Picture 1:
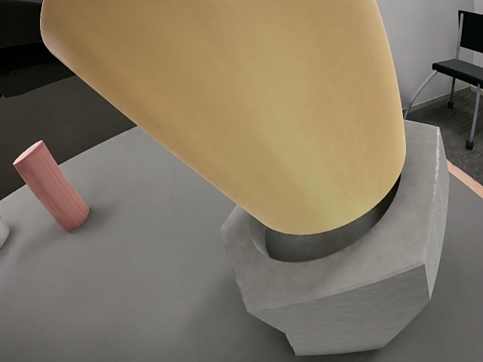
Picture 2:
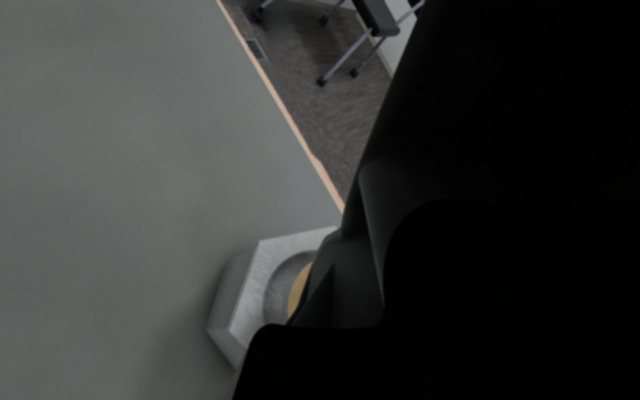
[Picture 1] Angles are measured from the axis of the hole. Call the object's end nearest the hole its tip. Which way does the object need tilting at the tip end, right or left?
Right
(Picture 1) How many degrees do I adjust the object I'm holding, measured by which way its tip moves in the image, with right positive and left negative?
2.5°
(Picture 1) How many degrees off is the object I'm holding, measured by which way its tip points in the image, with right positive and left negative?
-2.5°
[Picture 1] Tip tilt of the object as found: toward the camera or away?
As found, the tip is tilted 5.2° away from the camera.
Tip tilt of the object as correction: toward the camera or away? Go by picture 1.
As correction, the tip should be tilted 5.2° toward the camera.
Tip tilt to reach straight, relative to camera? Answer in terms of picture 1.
5.2° toward the camera.
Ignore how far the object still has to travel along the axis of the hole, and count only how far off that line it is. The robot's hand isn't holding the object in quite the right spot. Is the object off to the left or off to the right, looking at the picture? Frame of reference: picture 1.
It's off to the right.
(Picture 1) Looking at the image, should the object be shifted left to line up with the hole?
Yes
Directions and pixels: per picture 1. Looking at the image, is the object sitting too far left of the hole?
No
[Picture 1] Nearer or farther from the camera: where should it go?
farther
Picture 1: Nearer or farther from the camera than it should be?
nearer
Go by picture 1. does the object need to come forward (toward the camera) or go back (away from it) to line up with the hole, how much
back, 5 mm
